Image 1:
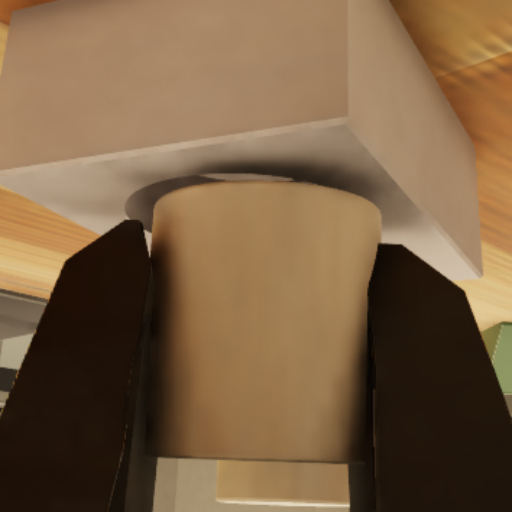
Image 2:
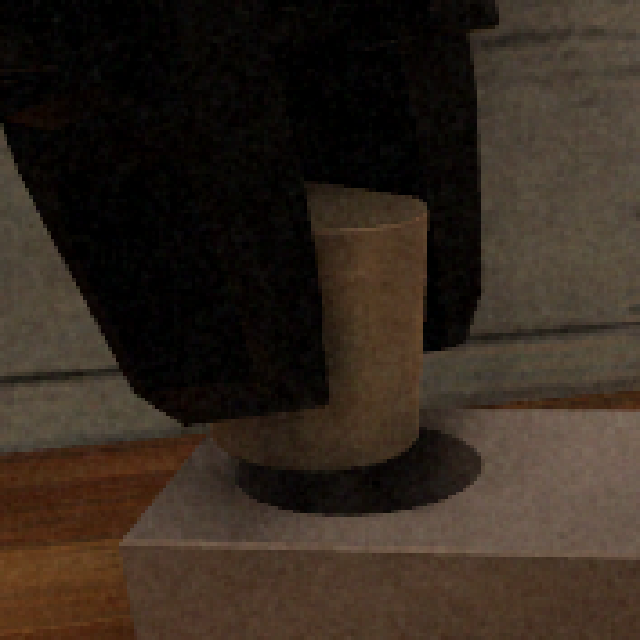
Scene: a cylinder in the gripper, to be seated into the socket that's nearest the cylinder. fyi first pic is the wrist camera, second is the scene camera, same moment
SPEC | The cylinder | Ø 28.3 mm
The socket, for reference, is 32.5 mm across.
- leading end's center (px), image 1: (267, 211)
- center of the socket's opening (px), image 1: (245, 217)
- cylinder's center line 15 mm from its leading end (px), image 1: (263, 332)
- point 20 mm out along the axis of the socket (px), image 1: (237, 366)
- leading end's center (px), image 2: (315, 431)
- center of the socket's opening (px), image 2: (358, 465)
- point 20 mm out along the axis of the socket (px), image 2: (350, 310)
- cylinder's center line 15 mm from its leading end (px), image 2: (313, 321)
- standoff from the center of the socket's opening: 2.2 mm
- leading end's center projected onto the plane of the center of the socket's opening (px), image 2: (316, 446)
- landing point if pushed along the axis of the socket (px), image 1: (268, 194)
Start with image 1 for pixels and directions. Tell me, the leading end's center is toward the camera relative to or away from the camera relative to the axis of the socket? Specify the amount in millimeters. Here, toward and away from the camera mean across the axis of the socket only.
toward, 9.2 mm
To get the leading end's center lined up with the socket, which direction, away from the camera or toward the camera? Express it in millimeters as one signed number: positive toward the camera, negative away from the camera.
-9.2
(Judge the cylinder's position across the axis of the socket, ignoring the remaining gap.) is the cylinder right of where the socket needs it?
yes
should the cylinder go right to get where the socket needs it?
no
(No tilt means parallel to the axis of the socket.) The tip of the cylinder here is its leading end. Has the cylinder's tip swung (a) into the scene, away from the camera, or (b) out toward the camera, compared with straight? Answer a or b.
b
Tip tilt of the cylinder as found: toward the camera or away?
As found, the tip is tilted 4° toward the camera.
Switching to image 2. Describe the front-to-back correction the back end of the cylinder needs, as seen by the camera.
Leaning away from the camera
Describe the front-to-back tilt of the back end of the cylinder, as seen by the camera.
Leaning toward the camera
